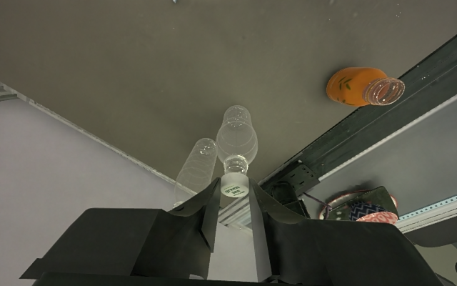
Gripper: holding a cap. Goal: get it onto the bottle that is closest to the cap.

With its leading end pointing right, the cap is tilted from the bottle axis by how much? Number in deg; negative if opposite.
-1
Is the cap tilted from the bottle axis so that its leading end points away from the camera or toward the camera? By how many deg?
15° toward
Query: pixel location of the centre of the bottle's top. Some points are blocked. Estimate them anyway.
[235, 174]
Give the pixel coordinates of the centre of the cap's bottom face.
[234, 180]
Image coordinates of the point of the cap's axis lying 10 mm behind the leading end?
[234, 188]
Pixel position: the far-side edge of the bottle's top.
[235, 181]
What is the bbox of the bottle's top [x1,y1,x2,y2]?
[225, 165, 246, 181]
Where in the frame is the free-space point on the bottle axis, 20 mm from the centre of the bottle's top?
[235, 187]
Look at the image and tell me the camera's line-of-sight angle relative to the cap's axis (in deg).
59
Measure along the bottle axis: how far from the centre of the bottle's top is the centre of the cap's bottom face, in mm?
12.3 mm
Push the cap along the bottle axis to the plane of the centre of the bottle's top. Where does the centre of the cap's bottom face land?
[235, 172]
